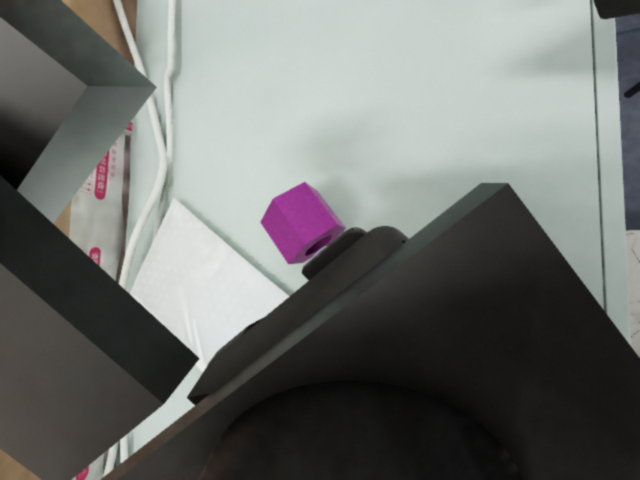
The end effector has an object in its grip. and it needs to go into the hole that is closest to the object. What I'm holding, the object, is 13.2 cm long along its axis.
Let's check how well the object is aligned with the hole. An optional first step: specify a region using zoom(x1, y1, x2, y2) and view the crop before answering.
zoom(260, 200, 360, 300)
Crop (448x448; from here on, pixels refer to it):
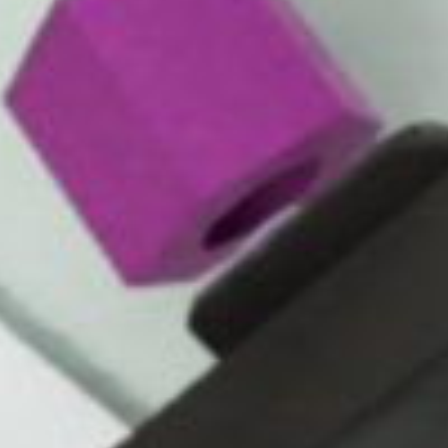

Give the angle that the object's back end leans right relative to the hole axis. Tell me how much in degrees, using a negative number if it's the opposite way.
0

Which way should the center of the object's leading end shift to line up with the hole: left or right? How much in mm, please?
0 mm

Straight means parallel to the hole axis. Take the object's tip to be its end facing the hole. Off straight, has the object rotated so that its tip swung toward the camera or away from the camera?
Away from the camera

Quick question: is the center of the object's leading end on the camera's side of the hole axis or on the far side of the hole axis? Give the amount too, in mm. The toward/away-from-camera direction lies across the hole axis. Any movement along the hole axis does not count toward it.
Unclear from this view: probably between 3 mm to the camera's side and 9 mm to the far side. I'd look again from closer, or from another side.
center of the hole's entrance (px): (262, 205)
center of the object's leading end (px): (276, 227)
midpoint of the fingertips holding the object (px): (382, 369)
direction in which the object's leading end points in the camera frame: [-0.55, -0.76, 0.36]
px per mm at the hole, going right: 7.2
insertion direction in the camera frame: [-0.57, -0.79, 0.24]
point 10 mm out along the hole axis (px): (304, 263)
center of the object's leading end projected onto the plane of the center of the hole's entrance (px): (261, 206)
